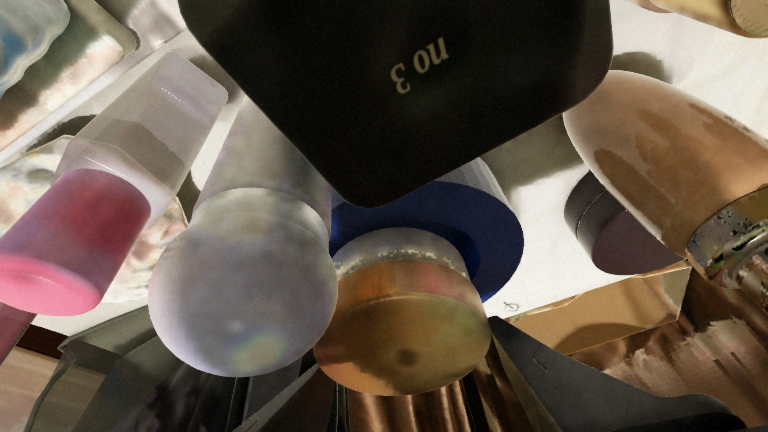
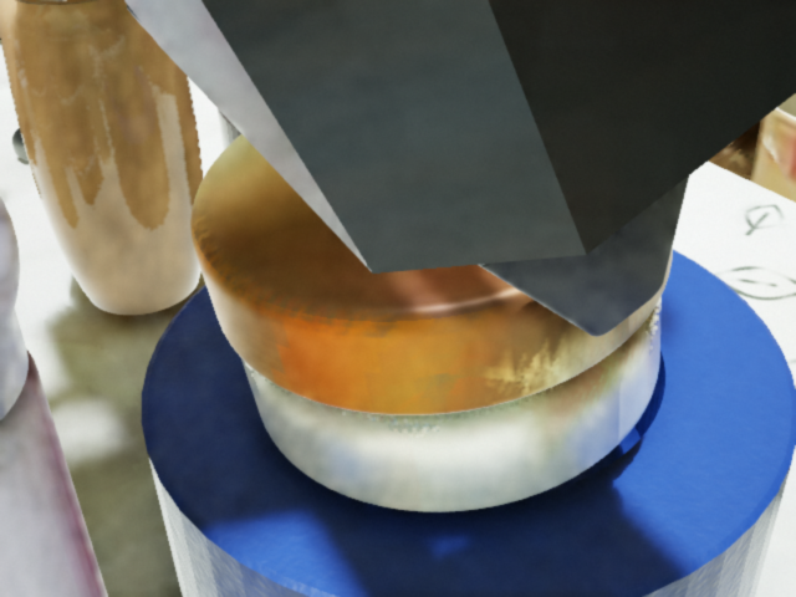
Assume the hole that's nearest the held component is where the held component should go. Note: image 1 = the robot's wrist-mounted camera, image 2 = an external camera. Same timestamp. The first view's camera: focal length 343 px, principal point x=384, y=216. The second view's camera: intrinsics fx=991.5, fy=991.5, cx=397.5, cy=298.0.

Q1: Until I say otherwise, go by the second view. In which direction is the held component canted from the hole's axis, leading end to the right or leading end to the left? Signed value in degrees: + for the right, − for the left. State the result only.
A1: 6.3

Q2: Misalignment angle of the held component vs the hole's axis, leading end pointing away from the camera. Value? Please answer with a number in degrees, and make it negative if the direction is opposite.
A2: 3.8

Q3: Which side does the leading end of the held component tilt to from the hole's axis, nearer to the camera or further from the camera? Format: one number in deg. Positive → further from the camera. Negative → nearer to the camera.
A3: 3.8

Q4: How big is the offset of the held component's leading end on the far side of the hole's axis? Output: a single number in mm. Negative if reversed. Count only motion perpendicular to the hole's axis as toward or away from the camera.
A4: -9.0

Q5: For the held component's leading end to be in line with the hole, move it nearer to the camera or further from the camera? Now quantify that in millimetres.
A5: Further, 9.0 mm

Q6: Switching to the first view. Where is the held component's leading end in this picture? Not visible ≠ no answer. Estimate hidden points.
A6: x=395, y=280

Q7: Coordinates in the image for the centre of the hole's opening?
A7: x=410, y=272

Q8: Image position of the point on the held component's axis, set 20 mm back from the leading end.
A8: x=399, y=314

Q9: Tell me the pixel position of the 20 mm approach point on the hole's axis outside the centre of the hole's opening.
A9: x=417, y=306

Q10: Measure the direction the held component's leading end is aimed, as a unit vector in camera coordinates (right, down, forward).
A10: [-0.05, -0.59, 0.81]

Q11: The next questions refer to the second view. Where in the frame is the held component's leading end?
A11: x=453, y=357

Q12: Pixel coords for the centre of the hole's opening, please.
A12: x=463, y=355

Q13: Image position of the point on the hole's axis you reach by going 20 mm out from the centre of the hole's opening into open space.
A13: x=464, y=263

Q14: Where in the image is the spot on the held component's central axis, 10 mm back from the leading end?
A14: x=447, y=312

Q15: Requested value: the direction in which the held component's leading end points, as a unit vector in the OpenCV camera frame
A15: [0.14, 0.77, 0.62]

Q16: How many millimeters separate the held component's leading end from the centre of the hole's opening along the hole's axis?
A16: 6.8 mm

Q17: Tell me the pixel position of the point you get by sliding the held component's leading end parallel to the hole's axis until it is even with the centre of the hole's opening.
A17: x=453, y=387

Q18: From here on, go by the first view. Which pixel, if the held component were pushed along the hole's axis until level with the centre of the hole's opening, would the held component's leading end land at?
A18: x=394, y=269

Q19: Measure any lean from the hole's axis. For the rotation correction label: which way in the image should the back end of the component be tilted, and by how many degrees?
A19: Right, 1.6°
